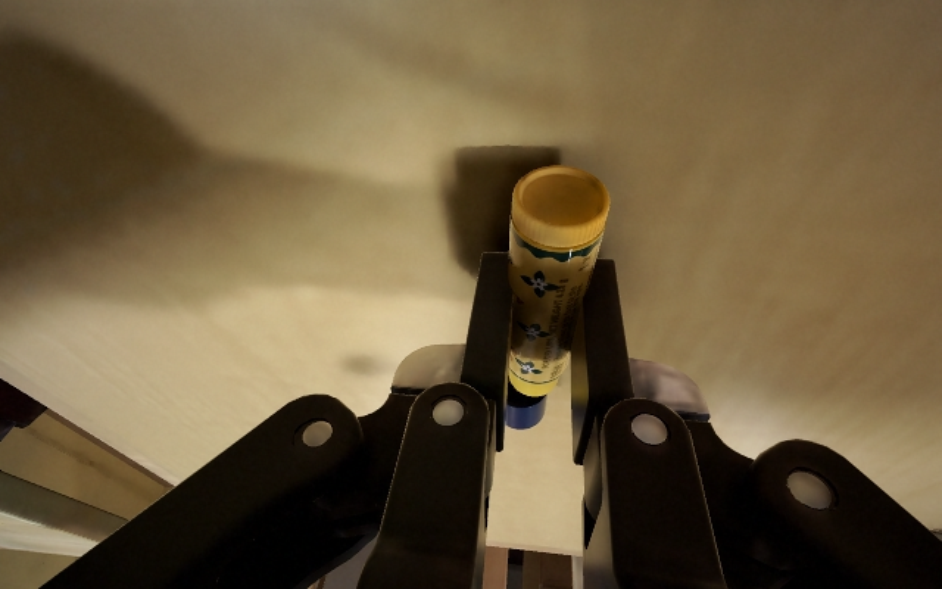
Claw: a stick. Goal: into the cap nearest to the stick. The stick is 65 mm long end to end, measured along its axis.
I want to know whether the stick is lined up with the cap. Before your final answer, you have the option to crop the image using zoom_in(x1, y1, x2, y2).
zoom_in(440, 220, 660, 440)
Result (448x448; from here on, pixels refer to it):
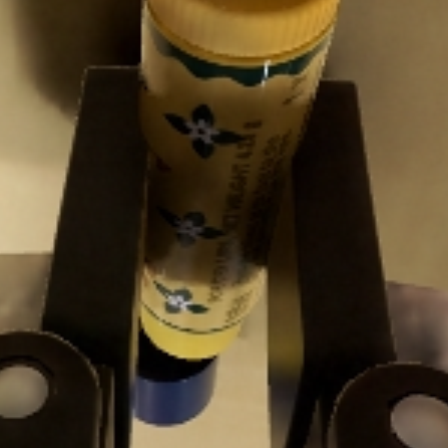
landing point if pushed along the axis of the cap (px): (189, 334)
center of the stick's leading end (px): (190, 317)
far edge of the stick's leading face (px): (191, 274)
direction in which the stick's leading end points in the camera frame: [0.04, 0.59, 0.80]
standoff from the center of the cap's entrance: 4.3 mm
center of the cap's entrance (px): (164, 330)
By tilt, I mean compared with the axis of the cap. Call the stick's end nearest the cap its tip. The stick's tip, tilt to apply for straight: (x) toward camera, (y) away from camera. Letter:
x
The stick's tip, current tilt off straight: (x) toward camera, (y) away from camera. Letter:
y
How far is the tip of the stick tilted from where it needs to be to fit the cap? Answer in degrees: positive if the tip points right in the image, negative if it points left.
-2°
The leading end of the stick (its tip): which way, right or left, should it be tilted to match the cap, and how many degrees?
Right, 2°
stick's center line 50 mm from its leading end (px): (227, 74)
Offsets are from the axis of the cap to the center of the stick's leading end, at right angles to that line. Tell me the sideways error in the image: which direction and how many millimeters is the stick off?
Right, 3.4 mm
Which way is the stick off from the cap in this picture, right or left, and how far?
Right, 3.4 mm
